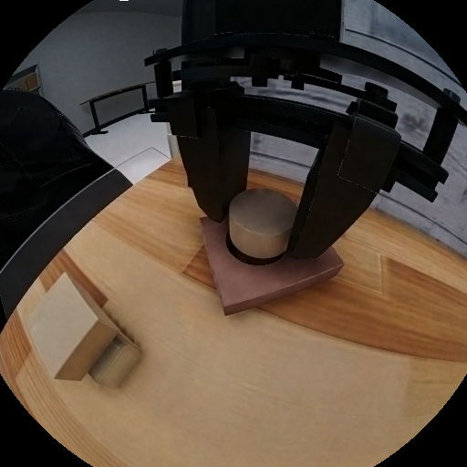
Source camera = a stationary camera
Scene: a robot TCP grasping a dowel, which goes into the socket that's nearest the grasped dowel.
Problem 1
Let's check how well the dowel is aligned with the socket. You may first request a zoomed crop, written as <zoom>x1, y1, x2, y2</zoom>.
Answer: <zoom>190, 160, 330, 300</zoom>
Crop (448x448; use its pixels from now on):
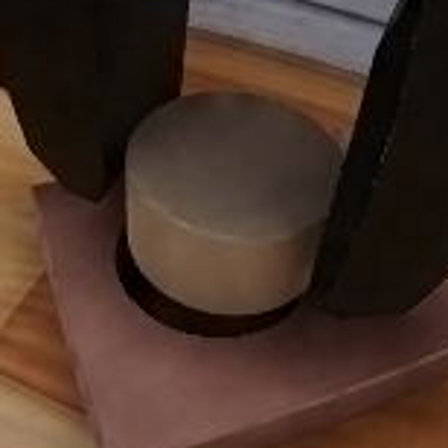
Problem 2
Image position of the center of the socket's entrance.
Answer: [214, 254]
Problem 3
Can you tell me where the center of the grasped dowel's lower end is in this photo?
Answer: [226, 234]
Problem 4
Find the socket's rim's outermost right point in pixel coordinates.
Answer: [311, 269]
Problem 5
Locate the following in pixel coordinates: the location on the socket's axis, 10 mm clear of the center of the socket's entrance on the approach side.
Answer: [221, 202]
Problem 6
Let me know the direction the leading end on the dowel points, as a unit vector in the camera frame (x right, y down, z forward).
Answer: [0.00, 0.66, 0.75]
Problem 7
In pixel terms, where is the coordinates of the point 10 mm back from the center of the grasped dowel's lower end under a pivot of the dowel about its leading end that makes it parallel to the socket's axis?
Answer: [235, 179]
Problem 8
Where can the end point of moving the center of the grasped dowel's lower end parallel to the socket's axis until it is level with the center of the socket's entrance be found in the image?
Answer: [224, 251]
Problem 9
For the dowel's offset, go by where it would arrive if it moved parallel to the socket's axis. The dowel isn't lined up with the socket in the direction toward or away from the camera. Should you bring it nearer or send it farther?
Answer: Nearer
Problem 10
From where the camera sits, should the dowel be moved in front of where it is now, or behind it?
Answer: in front
